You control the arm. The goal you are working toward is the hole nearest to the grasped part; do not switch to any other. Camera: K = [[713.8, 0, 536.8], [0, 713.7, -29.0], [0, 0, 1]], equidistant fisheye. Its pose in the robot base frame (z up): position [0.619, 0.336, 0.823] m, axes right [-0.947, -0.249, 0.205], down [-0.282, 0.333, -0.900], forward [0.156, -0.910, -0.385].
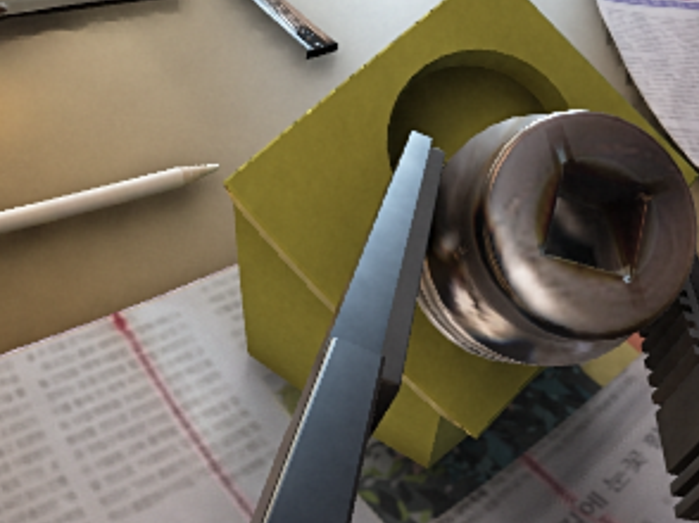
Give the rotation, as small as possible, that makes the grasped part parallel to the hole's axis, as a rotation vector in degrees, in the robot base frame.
[-2, -1, 0]
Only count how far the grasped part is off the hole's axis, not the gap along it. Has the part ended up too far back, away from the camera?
No
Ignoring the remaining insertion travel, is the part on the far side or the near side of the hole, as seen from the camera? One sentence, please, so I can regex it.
It is on the near side.
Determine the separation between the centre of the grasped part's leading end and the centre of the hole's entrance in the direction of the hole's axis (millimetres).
19 mm
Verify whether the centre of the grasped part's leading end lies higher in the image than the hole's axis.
No
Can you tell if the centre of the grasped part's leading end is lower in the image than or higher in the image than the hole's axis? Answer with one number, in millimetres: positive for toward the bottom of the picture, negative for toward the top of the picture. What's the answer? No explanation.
23
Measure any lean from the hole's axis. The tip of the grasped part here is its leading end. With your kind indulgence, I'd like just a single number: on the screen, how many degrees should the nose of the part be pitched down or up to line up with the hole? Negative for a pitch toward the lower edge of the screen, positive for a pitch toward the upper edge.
+2°
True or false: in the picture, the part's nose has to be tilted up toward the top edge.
True
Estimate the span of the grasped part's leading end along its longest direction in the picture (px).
220 px
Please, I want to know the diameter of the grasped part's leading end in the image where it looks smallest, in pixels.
209 px
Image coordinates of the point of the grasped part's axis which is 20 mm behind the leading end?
(553, 238)
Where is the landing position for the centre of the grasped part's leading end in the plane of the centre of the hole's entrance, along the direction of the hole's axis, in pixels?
(488, 258)
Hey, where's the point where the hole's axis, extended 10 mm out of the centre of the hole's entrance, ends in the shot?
(500, 134)
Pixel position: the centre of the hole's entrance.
(487, 144)
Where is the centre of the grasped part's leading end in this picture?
(515, 252)
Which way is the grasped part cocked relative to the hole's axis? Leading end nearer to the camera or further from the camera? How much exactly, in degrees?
Nearer, 1°
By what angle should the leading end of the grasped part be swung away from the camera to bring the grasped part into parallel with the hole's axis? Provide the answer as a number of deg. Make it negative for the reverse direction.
1
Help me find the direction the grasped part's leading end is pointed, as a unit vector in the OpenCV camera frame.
[-0.34, 0.46, 0.82]
